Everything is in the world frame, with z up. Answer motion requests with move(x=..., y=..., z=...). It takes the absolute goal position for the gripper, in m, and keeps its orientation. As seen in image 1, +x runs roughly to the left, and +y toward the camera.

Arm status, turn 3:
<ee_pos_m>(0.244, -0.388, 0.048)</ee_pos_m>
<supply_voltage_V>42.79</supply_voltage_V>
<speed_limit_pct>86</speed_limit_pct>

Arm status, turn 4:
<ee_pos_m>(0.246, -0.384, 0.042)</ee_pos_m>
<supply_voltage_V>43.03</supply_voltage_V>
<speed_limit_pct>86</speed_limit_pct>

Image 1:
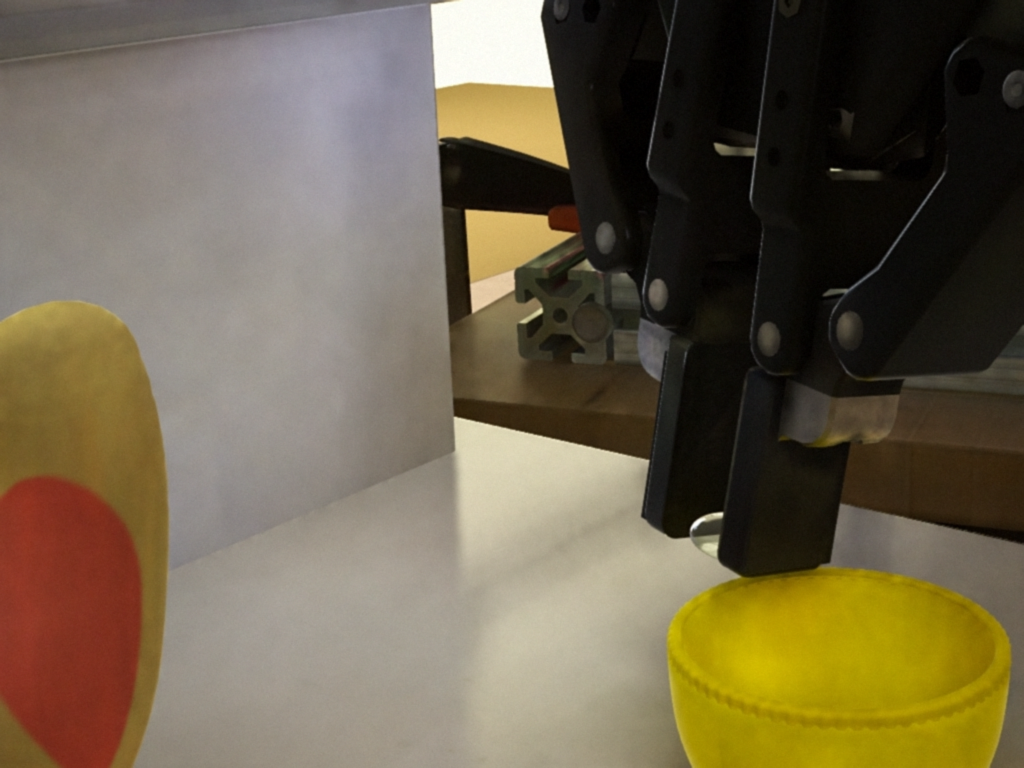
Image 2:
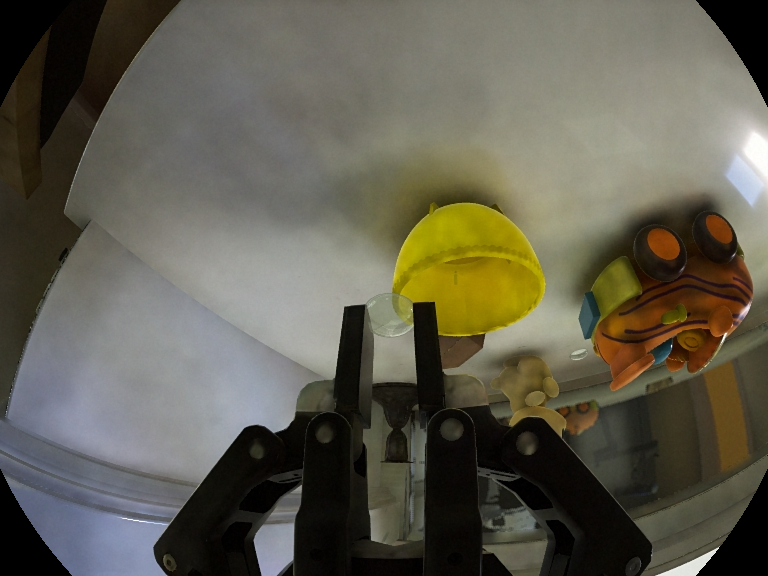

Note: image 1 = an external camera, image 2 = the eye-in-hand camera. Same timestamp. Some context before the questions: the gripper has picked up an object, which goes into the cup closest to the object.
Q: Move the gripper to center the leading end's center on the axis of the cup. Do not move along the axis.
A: move(x=0.230, y=-0.359, z=0.042)

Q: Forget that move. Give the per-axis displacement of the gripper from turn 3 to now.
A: (0.002, 0.004, -0.006)

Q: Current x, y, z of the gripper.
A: (0.246, -0.384, 0.042)

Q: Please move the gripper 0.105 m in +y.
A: move(x=0.246, y=-0.279, z=0.042)

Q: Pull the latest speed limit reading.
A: 86%
